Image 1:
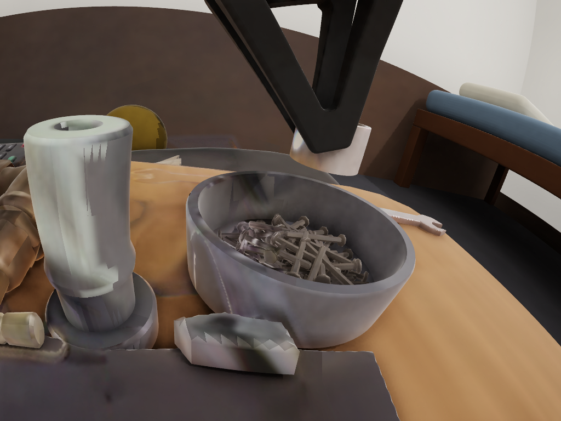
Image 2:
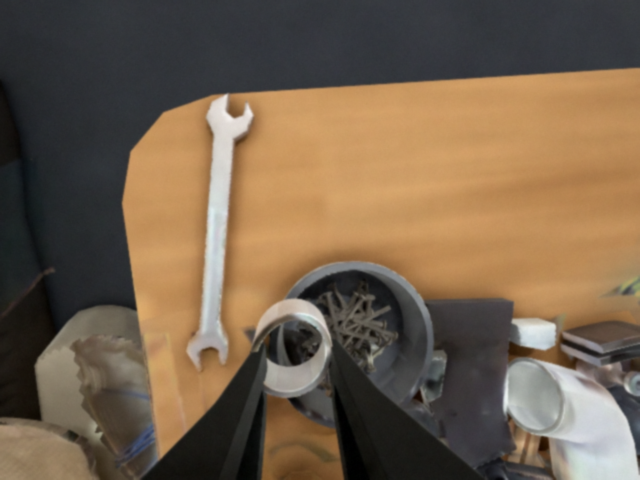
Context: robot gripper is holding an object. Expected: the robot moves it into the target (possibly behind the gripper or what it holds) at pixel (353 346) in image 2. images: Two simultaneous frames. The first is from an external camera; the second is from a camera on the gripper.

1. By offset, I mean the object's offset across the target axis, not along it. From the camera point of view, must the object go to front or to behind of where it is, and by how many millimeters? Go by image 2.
To behind, 18.7 mm

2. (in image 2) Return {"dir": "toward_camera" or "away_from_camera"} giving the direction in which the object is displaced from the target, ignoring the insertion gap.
{"dir": "toward_camera"}

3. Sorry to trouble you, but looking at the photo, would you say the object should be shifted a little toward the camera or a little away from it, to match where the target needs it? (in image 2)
away

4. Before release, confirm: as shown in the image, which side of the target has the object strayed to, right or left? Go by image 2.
Left
